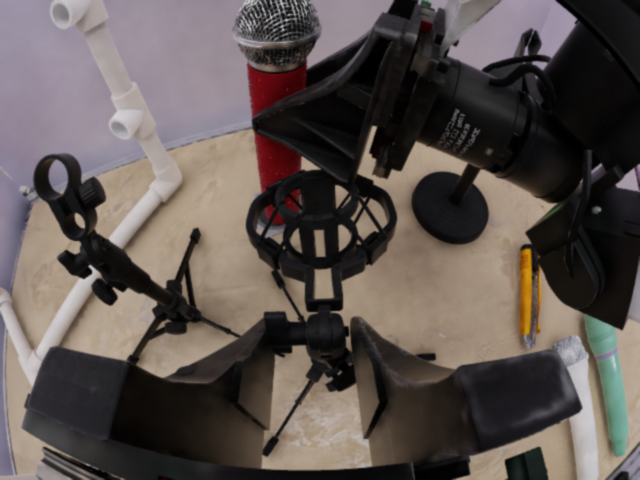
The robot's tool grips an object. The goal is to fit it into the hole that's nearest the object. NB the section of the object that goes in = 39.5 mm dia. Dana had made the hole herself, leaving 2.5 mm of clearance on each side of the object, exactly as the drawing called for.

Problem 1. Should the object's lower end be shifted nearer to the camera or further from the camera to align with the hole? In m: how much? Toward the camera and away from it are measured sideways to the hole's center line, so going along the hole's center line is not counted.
0.0046 m further

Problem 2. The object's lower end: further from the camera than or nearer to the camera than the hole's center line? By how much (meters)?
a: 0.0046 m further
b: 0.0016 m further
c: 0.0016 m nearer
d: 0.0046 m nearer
d

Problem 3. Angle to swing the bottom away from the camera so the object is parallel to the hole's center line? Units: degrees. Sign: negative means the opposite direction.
-3.1

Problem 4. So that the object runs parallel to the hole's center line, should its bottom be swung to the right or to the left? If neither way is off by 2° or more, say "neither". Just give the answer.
Right

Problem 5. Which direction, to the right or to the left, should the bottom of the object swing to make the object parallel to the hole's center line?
Right

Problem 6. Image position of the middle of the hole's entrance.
x=276, y=209

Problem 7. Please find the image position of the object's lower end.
x=281, y=209

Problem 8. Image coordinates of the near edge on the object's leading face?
x=285, y=224

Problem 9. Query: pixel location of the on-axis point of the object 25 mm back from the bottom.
x=281, y=197

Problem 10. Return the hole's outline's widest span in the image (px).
39

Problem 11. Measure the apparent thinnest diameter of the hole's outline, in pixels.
32

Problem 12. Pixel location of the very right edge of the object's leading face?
x=298, y=206

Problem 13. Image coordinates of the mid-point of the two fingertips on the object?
x=267, y=96

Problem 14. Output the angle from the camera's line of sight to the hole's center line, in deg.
34.8

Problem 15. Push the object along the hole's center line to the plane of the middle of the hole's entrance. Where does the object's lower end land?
x=282, y=211

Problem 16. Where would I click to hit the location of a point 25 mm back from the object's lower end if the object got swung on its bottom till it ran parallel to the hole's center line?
x=278, y=196
